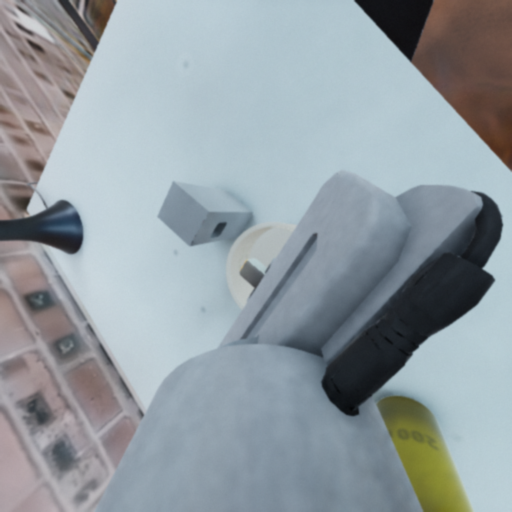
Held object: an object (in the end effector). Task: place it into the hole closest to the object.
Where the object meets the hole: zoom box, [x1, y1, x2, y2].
[200, 180, 310, 290]
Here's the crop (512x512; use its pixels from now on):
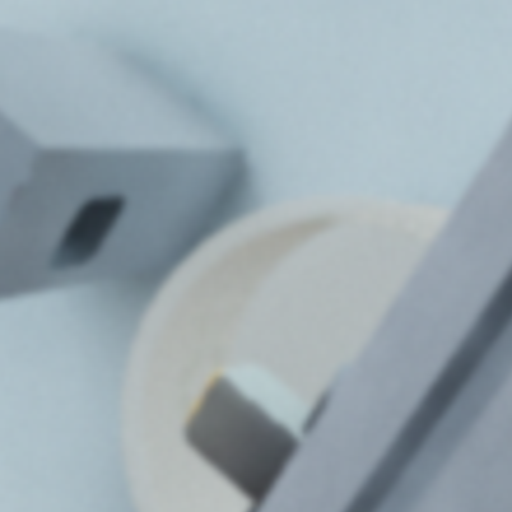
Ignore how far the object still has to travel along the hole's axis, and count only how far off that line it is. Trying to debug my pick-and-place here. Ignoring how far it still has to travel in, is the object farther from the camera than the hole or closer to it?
Closer
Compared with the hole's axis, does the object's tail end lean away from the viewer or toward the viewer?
Toward
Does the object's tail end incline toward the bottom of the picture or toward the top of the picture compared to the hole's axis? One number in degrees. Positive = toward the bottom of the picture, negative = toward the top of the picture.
-1
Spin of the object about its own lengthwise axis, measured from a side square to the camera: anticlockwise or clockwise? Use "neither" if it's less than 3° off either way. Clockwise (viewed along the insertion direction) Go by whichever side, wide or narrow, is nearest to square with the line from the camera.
Anticlockwise
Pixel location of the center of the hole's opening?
(87, 233)
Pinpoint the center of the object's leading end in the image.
(213, 395)
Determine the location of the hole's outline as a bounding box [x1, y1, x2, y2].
[48, 197, 124, 270]
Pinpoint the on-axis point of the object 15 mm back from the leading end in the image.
(268, 442)
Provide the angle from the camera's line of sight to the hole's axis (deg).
66°
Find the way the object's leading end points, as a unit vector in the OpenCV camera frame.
[-0.73, -0.60, 0.34]
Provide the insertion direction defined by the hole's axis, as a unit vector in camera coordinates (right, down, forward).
[-0.74, -0.64, 0.21]
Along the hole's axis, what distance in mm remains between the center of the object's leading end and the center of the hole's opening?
47 mm
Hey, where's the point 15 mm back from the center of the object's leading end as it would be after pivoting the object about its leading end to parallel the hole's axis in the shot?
(269, 444)
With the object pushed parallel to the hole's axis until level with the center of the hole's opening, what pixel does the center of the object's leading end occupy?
(46, 249)
